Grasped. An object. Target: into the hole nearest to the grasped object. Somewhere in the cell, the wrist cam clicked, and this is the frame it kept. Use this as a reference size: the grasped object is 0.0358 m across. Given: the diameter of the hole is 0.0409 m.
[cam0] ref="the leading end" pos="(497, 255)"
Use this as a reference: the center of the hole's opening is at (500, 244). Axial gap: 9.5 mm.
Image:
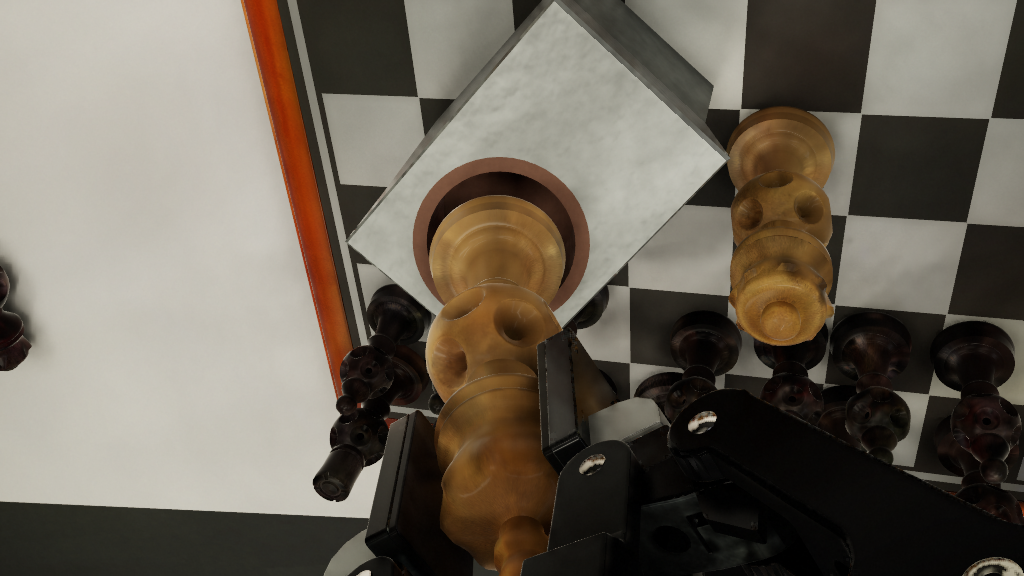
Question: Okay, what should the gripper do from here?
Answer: Tilt the object's rear end 6 deg to the left and 6 deg toward the viewer, pivoting on its leading end. Then guide it straight in.
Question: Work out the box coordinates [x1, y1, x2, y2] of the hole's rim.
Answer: [427, 171, 575, 313]
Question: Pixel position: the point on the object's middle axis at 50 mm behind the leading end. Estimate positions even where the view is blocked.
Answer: (497, 352)
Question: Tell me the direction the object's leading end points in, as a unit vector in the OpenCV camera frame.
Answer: [-0.01, -0.45, 0.89]
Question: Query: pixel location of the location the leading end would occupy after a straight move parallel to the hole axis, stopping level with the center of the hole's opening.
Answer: (500, 245)
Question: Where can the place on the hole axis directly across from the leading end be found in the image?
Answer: (498, 255)
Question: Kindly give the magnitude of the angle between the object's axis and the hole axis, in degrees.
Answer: 9 deg
